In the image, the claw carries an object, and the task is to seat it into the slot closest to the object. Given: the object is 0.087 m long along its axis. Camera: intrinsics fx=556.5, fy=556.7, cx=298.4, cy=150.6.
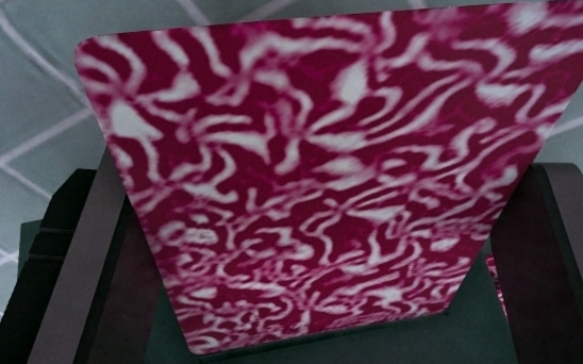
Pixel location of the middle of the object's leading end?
[321, 333]
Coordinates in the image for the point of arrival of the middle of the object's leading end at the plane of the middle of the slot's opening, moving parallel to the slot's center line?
[322, 336]
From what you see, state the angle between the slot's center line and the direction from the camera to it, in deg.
11
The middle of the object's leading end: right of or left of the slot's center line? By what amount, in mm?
0.4 mm left
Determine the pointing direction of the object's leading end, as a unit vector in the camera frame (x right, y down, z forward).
[-0.01, 0.62, 0.79]
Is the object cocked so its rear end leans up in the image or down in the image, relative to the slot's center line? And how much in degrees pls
9 degrees up
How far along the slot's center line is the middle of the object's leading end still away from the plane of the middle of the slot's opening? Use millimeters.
Hard to tell when looking along the axis: about 0 to 10 mm. A side view would settle it.
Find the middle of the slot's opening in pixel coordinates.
[324, 335]
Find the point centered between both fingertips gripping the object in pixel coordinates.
[337, 192]
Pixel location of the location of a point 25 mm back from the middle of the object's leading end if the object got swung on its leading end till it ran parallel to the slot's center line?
[316, 305]
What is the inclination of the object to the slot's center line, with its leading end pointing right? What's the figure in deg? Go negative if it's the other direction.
-5
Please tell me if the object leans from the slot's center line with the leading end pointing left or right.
Left
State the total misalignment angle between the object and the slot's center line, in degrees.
10
